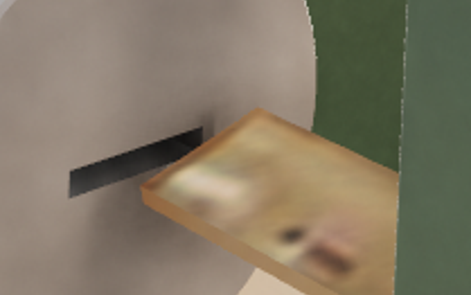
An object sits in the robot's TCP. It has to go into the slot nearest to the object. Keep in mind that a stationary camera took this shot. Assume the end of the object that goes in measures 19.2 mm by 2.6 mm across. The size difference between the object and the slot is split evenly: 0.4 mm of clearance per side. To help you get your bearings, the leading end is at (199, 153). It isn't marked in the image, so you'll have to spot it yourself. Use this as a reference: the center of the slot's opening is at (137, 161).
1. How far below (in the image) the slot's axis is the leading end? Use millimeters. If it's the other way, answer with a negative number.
-3.9

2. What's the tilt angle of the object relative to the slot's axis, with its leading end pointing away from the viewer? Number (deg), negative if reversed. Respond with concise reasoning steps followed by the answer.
If it were straight, the object would be seen about 50° from end-on
It's seen about 49° from end-on
Its rear end leans 50 - 49 = 1° toward the viewer, so its leading end points away from the viewer
=> 1

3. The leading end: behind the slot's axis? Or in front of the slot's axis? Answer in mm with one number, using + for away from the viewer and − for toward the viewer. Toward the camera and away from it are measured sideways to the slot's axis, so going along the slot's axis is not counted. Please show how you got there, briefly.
Leading end at (199, 153), slot at (137, 161)
Gap along the axis ≈ 5.4 mm
Pushed straight in, it lands at (166, 137)
Its miss has a component of 15.0 px away from the viewer
Scale that way ≈ 5.86 px/mm
Offset = 15.0 / 5.86 = 2.6 mm
=> 2.6

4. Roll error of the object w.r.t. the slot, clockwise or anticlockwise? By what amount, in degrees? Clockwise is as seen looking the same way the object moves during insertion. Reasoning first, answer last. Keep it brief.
Across its leading end, its midline runs from (136, 192) to (259, 116)
Matched to the slot, that would run from (135, 174) to (259, 133)
So it's rolled about 14° anticlockwise
=> 14° anticlockwise

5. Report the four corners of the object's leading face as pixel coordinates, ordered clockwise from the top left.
(134, 182), (257, 106), (260, 125), (137, 201)

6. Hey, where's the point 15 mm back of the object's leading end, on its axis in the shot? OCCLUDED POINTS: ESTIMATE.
(293, 200)

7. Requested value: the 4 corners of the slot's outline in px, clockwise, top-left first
(69, 170), (202, 126), (201, 152), (68, 198)

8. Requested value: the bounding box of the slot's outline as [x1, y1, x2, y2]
[68, 126, 202, 198]

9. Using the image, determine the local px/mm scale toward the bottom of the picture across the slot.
8.9

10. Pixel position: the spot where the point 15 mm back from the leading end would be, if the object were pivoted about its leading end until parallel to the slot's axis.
(295, 199)
